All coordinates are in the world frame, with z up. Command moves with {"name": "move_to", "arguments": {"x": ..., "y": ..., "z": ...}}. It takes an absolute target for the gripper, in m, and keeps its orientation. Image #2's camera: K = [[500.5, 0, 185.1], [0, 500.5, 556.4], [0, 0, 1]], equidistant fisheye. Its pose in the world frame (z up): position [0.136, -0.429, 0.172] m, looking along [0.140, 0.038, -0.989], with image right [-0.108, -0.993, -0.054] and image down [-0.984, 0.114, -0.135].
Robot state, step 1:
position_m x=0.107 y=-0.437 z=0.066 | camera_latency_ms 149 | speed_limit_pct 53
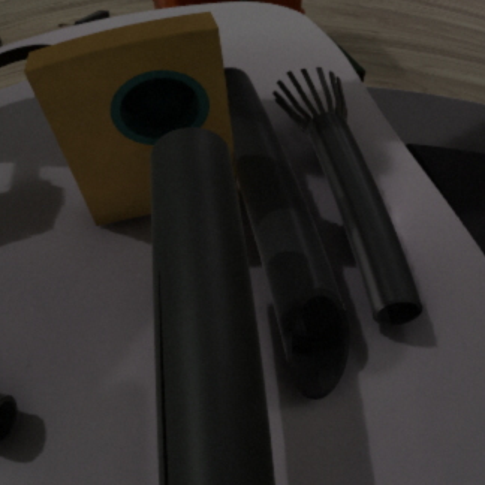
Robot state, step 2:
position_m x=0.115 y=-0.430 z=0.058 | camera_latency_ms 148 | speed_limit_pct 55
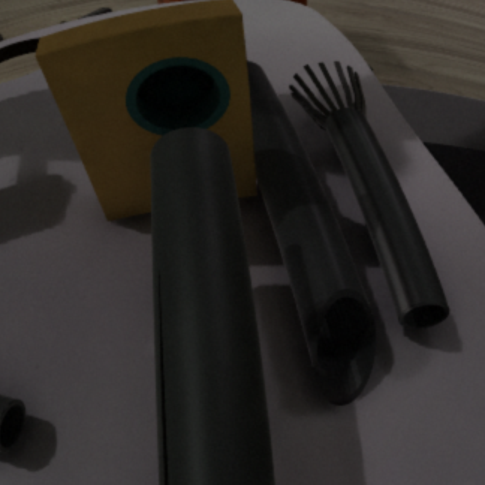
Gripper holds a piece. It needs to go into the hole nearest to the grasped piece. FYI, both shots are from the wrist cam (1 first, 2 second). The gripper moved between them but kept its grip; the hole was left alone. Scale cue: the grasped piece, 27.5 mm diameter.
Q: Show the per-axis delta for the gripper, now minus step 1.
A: x=0.008 y=0.007 z=-0.008

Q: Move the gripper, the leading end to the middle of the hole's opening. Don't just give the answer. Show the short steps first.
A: Now at x=0.115 y=-0.430 z=0.058
Move by x=0.032 y=0.000 z=0.008
x: 0.115 + 0.032 = 0.147
y: -0.430 + 0.000 = -0.430
z: 0.058 + 0.008 = 0.066
=> {"name": "move_to", "arguments": {"x": 0.147, "y": -0.430, "z": 0.066}}

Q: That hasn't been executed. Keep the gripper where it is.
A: {"name": "move_to", "arguments": {"x": 0.115, "y": -0.430, "z": 0.058}}
